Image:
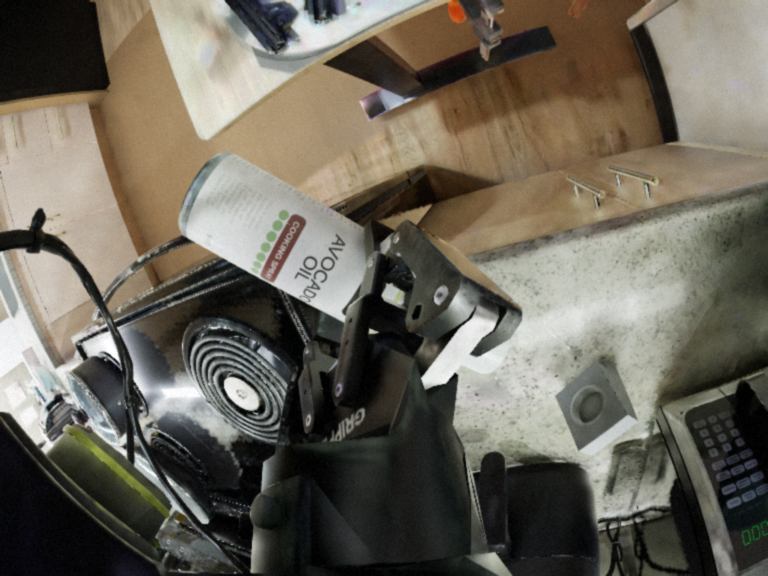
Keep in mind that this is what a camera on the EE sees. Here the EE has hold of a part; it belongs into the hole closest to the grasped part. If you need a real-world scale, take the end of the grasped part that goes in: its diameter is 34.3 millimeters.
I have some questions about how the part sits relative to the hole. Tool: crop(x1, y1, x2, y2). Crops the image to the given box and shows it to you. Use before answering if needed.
crop(360, 240, 690, 570)
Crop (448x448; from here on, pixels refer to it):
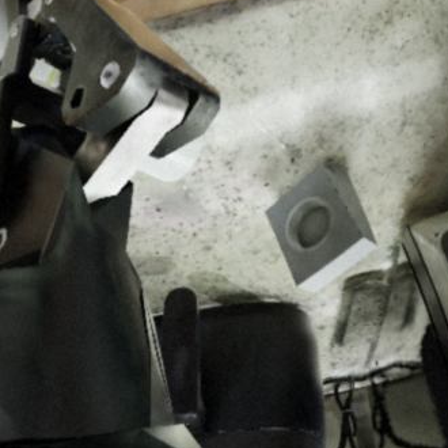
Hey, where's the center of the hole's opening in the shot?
[308, 224]
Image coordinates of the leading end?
[179, 152]
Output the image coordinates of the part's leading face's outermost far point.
[163, 142]
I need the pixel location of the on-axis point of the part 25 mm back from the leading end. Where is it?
[144, 132]
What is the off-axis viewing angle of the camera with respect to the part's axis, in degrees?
52
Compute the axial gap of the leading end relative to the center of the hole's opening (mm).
160.9
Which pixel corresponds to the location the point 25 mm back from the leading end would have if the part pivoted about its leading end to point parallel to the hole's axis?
[144, 132]
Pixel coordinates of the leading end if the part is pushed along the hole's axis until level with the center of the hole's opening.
[322, 231]
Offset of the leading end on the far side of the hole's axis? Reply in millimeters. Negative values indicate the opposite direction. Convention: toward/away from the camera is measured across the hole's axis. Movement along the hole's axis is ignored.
-14.8
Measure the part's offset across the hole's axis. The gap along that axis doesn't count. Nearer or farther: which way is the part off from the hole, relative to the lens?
Nearer
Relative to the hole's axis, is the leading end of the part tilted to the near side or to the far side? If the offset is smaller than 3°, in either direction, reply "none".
none
